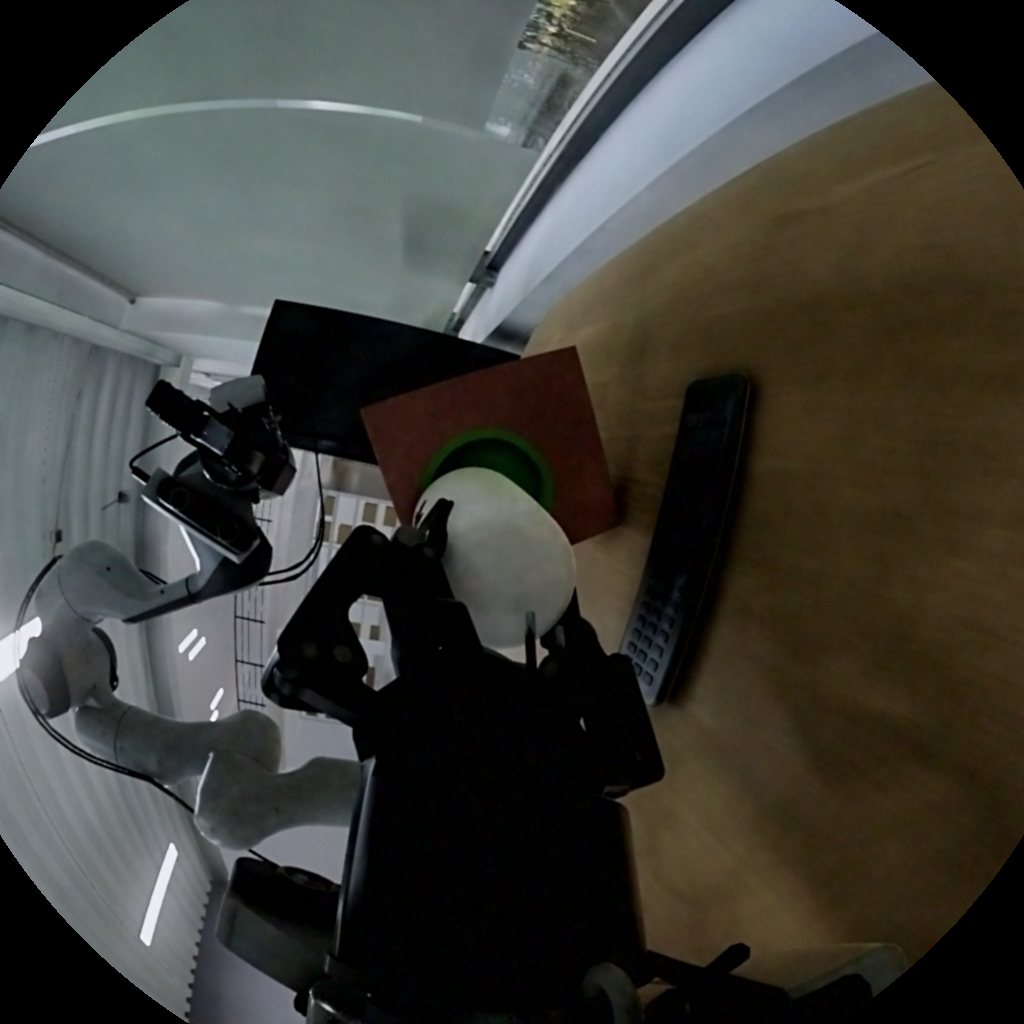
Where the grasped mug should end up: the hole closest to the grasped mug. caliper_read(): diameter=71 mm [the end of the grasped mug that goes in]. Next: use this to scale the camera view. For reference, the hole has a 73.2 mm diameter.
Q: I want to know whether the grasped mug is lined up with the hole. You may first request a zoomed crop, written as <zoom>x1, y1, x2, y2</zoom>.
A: <zoom>290, 370, 610, 690</zoom>
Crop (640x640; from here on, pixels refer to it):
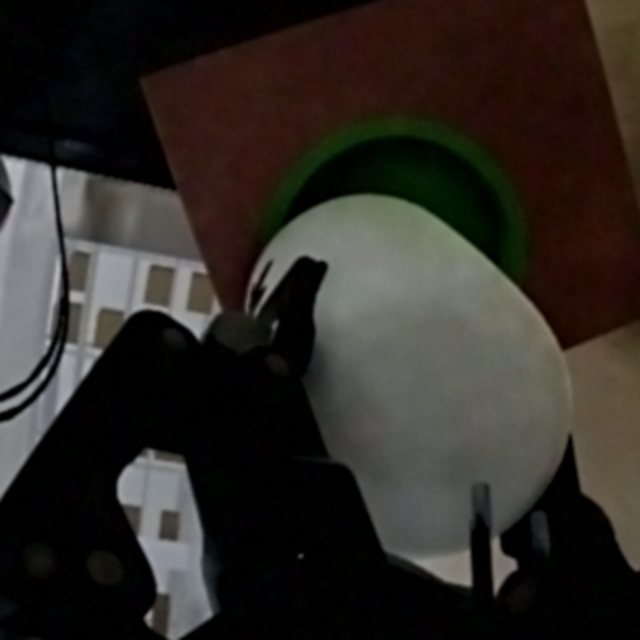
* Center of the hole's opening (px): (398,256)
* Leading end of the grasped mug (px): (364,310)
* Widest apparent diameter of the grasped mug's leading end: 232 px
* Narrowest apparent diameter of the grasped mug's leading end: 219 px
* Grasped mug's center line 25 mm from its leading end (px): (376,336)
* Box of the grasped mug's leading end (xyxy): [247, 194, 476, 417]
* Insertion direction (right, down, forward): [-0.27, -0.21, 0.94]
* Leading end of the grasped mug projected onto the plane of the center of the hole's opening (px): (361,307)
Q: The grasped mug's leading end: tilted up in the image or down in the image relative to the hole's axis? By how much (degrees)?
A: 2.4 degrees up
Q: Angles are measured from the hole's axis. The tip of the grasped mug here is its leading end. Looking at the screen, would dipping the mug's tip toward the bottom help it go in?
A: Yes
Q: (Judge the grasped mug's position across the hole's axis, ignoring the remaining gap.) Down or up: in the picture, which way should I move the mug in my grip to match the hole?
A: up
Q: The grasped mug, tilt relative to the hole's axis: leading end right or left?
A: Right
